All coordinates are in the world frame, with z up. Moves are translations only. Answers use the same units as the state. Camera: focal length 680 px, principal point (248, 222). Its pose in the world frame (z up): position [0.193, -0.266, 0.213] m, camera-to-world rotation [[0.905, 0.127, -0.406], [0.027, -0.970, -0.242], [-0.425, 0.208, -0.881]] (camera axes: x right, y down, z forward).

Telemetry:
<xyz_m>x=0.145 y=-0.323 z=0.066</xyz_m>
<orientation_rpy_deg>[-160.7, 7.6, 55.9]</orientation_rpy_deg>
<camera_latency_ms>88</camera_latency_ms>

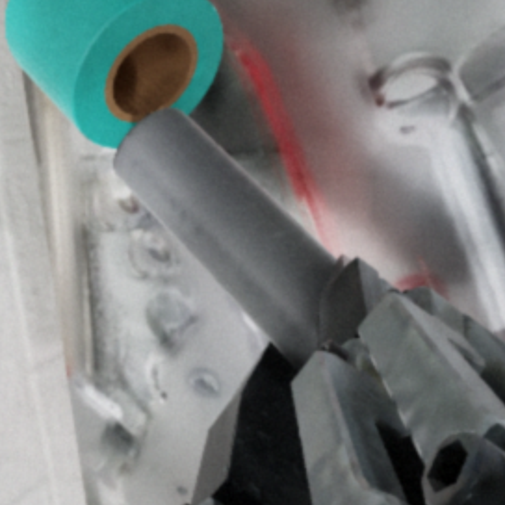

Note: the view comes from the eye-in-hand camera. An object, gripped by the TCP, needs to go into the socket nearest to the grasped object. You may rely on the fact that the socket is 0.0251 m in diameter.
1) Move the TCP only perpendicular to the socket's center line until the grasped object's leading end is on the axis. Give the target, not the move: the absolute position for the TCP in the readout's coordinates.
x=0.153 y=-0.312 z=0.063
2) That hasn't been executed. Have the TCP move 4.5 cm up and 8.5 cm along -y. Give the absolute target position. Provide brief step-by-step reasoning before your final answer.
Now at x=0.145 y=-0.323 z=0.066
Move by x=0.000 y=-0.085 z=0.045
x: 0.145 + 0.000 = 0.145
y: -0.323 - 0.085 = -0.408
z: 0.066 + 0.045 = 0.111
Final answer: x=0.145 y=-0.408 z=0.111
